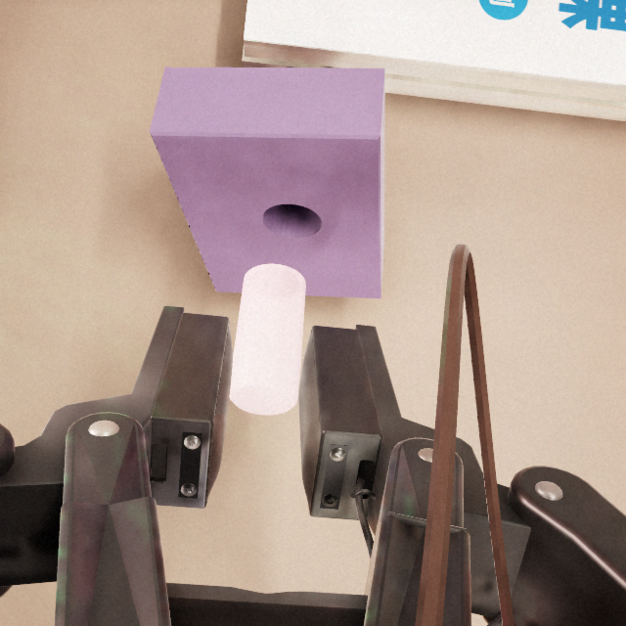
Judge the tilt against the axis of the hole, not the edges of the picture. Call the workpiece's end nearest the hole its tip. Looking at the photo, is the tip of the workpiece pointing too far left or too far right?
It's pointing too far left.
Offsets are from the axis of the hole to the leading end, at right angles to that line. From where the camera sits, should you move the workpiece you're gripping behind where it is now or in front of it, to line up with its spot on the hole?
Behind
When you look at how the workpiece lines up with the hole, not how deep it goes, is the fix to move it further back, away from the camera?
Yes
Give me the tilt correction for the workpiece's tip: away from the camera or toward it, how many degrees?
Toward the camera, 7°
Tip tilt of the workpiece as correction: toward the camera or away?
As correction, the tip should be tilted 7° toward the camera.
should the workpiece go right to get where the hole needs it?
yes
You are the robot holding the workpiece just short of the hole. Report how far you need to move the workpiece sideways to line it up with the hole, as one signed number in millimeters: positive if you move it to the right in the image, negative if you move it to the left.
+2.4 mm
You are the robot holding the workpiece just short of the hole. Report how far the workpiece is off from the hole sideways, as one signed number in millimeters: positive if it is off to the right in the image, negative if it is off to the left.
-2.4 mm
